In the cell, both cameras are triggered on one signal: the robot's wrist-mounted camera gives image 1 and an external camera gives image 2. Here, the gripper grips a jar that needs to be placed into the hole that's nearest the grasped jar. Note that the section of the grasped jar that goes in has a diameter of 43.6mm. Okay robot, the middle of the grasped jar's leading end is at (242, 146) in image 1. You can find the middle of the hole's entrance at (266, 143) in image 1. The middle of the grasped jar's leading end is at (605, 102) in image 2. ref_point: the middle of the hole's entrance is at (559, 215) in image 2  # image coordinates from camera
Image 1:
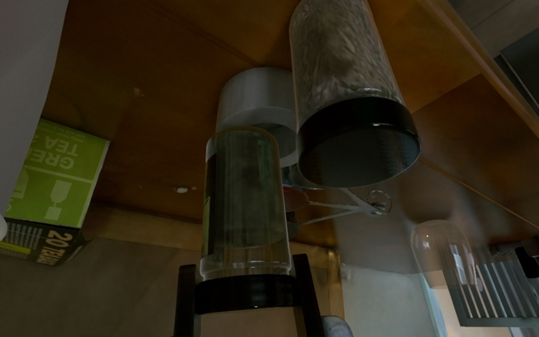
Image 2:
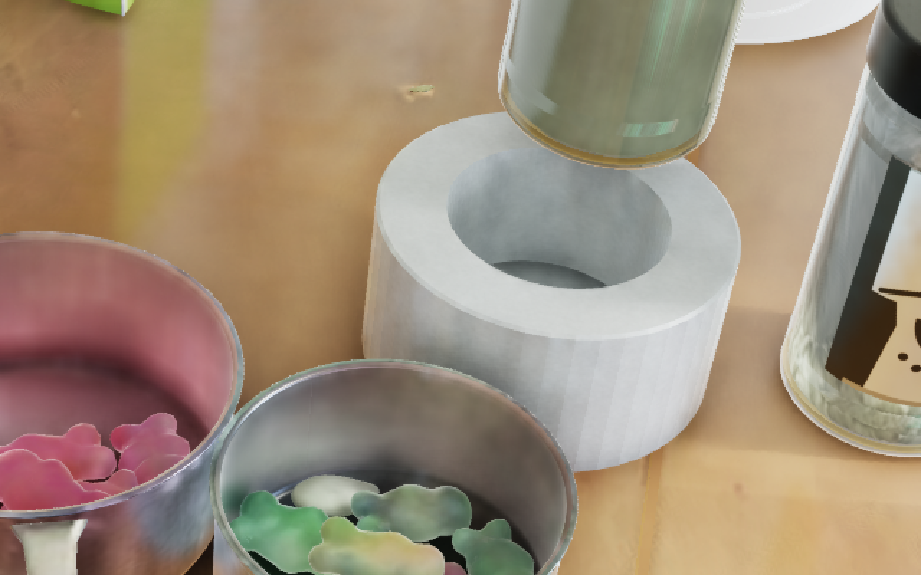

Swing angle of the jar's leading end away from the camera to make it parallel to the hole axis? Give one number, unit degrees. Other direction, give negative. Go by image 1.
+1
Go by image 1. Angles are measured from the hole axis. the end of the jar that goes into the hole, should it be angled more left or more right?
right
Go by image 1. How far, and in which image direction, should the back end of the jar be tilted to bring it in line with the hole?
4° to the left
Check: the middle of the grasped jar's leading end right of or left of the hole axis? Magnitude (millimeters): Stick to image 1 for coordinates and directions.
15.6 mm left
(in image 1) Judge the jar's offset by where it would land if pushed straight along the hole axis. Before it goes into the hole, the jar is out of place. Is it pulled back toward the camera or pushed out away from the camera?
Pulled back
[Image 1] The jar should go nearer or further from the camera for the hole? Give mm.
Further, 14.9 mm.
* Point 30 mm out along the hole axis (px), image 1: (267, 181)
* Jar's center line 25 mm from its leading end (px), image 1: (243, 182)
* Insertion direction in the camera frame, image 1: [-0.01, -0.86, 0.51]
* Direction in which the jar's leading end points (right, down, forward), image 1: [-0.07, -0.87, 0.49]
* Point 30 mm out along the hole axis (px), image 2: (583, 87)
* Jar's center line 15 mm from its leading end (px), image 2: (618, 42)
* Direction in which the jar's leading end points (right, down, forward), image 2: [-0.12, 0.72, 0.69]
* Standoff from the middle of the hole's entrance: 13.5 mm
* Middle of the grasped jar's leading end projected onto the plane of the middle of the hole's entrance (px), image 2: (594, 157)
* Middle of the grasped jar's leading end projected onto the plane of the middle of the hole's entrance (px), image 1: (243, 129)
